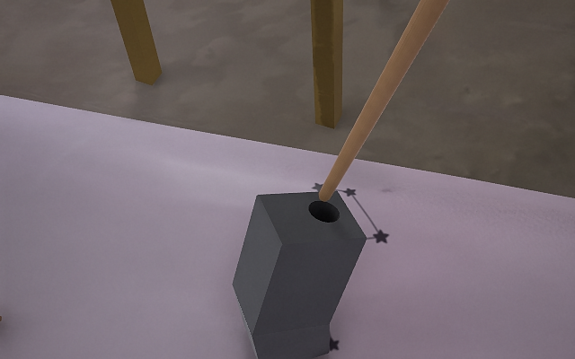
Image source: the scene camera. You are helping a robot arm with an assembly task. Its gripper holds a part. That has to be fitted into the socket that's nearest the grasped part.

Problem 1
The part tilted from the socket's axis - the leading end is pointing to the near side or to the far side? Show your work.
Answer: If it were straight, the part would be seen about 54° from end-on
It's seen about 47° from end-on
Its tail end leans 54 - 47 = 7° to the near side, so its leading end points to the far side
Answer: far side

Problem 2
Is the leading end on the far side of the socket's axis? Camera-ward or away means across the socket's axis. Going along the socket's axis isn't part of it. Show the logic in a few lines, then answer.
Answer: Leading end at (323, 198), socket at (324, 211)
Gap along the axis ≈ 1.8 mm
Pushed straight in, it lands at (321, 202)
Its miss has a component of 7.5 px to the far side
Scale that way ≈ 1.88 px/mm
Offset = 7.5 / 1.88 = 4.0 mm
Answer: yes
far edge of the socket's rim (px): (327, 202)
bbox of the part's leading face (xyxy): [317, 193, 328, 203]
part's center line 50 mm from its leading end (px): (391, 77)
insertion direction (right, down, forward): [-0.24, 0.78, 0.58]
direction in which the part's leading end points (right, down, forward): [-0.32, 0.66, 0.68]
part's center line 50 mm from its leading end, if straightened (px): (373, 59)
